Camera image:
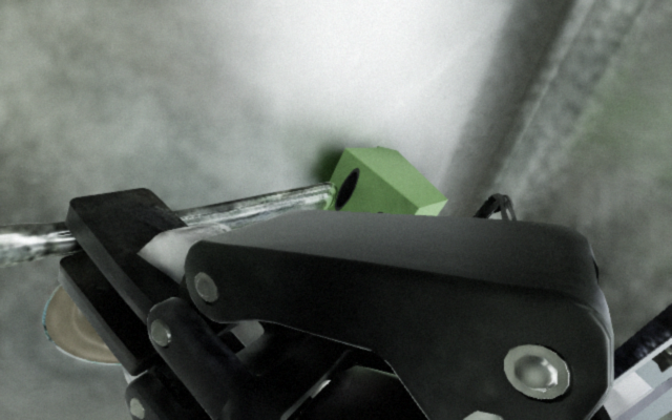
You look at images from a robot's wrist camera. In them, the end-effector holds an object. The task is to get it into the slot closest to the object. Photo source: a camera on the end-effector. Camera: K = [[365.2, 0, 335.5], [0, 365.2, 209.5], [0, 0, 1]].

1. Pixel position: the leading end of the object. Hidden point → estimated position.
(333, 200)
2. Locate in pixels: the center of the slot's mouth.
(346, 190)
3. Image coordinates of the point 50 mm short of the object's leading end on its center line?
(251, 212)
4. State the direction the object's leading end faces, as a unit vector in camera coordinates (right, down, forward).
[0.63, -0.12, 0.77]
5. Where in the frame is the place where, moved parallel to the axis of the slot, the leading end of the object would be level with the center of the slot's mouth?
(354, 196)
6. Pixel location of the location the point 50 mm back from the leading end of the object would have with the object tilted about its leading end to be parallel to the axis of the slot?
(250, 215)
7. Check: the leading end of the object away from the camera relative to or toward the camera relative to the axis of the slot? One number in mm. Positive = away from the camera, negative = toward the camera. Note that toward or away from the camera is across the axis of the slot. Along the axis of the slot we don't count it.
-4.1
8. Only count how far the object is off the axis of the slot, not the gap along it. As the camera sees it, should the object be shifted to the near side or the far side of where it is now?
the far side
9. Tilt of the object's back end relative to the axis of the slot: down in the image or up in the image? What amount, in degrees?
up, 1 deg
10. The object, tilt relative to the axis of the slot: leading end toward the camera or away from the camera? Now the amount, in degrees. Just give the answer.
away, 1 deg
